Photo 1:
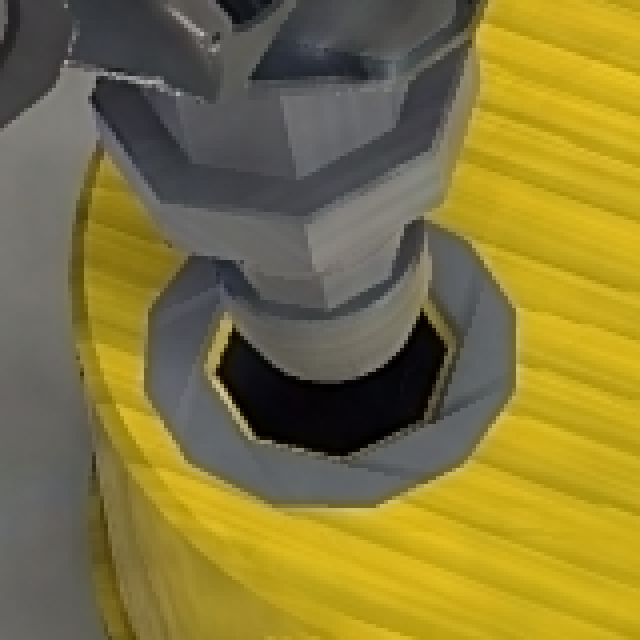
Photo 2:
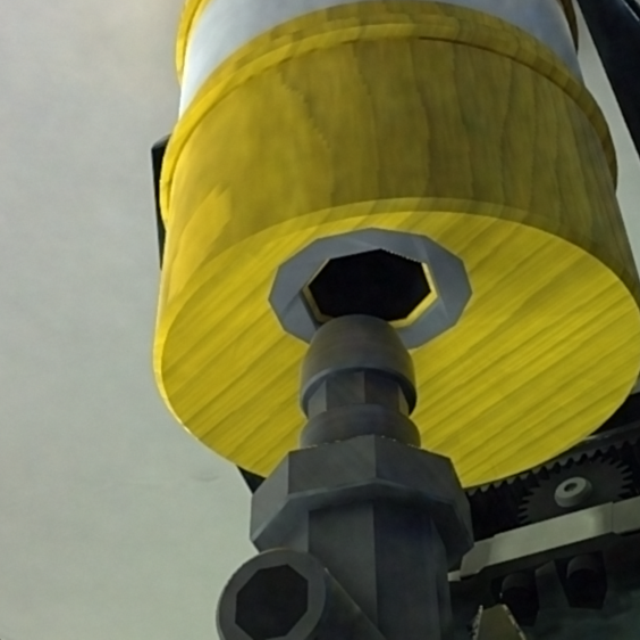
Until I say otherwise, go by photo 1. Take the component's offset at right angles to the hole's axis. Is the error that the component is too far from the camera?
No

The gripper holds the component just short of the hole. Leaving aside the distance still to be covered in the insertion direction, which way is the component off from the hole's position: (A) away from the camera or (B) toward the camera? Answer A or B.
B

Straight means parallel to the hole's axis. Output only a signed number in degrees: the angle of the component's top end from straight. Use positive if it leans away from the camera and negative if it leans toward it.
-2

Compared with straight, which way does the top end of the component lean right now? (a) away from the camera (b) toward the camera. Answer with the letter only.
b

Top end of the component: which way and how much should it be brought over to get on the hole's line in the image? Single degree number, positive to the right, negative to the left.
4°

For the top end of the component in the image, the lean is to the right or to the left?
left

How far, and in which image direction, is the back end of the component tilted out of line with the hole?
4° to the left
